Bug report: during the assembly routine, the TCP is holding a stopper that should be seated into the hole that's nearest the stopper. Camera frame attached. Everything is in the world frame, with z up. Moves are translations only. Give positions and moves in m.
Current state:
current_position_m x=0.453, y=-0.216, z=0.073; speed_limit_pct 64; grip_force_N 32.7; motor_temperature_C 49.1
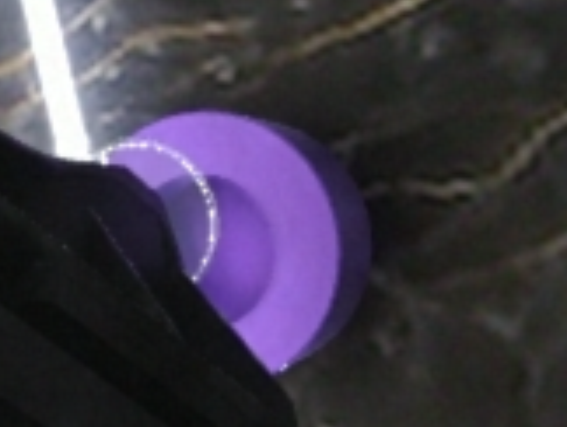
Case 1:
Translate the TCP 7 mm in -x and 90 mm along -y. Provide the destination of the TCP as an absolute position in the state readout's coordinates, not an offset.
x=0.446, y=-0.306, z=0.073
